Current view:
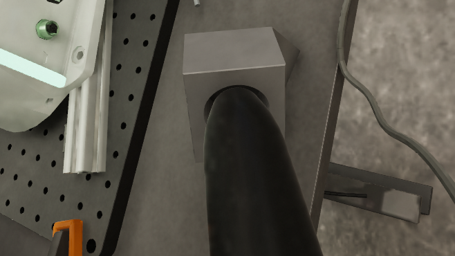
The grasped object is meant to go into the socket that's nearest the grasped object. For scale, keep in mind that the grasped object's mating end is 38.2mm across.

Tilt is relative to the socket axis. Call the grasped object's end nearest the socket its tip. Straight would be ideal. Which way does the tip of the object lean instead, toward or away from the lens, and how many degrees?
Toward the lens, 2°
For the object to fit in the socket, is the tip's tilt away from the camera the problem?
No
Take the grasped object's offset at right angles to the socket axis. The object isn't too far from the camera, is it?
No, it isn't.
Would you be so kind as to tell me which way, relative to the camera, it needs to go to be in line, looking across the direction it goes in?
Away from the camera
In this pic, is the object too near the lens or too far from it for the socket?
Too near
